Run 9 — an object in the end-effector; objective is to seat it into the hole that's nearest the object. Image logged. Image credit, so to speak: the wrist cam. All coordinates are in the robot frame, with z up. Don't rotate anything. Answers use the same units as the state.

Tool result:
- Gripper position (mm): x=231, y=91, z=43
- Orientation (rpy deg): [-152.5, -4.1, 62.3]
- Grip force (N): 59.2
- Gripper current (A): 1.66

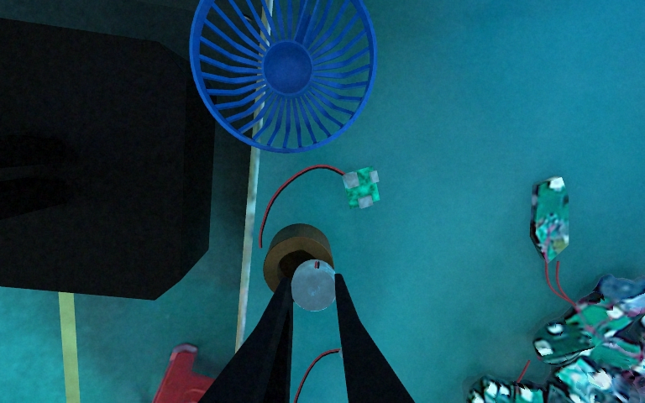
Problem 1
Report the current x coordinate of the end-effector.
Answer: 231
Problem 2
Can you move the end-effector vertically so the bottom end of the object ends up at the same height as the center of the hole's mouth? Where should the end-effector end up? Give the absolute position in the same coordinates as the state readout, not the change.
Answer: x=231, y=91, z=37
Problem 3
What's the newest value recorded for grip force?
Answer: 59.2 N
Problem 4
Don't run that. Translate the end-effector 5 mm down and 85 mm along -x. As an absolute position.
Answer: x=146, y=91, z=38
